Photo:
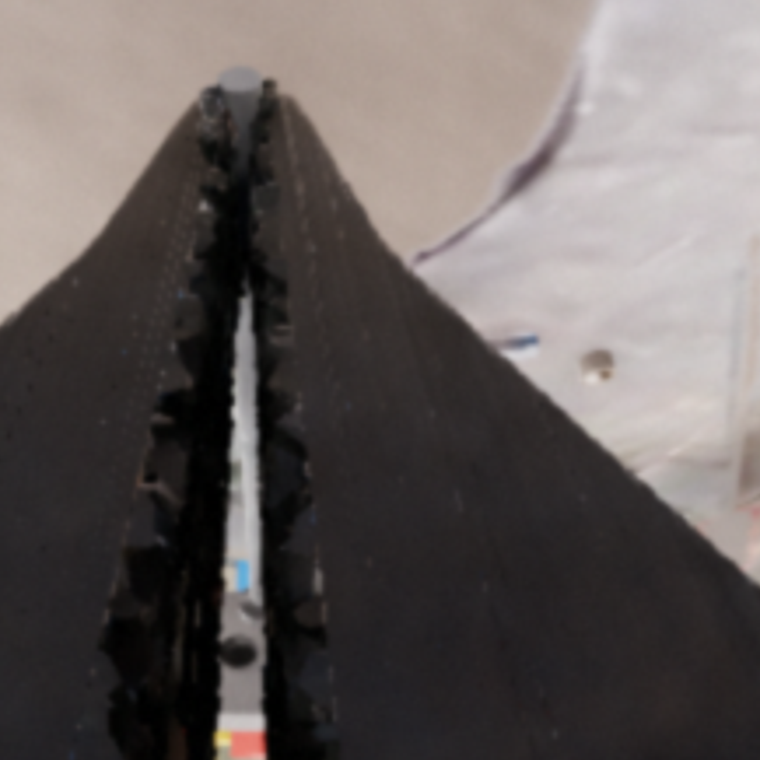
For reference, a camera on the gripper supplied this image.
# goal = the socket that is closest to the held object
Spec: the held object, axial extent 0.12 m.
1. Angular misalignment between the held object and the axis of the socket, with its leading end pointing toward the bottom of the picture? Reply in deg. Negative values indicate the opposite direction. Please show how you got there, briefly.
Leading end at [262, 610]
50 mm back along its center line: [252, 480]
If it were straight, that would be at [251, 515]
The difference has a component of 36.8 px toward the top of the picture
At about 6.31 px/mm, that's 36.8 / 6.31 = 5.8 mm
Its rear end leans asin(5.8 / 50) = 7° that way, so its leading end points toward the bottom of the picture
Final answer: 7
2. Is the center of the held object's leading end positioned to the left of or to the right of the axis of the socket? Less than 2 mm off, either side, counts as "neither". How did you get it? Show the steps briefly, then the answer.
Leading end at [262, 610], socket at [237, 651]
Gap along the axis ≈ 42.9 mm
Pushed straight in, it lands at [267, 658]
Its miss has a component of 29.5 px to the right
Scale that way ≈ 4.69 px/mm
Offset = 29.5 / 4.69 = 6.3 mm
Final answer: right
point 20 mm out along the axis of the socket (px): [233, 630]
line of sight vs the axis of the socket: 14 deg
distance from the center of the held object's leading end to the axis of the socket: 6.6 mm
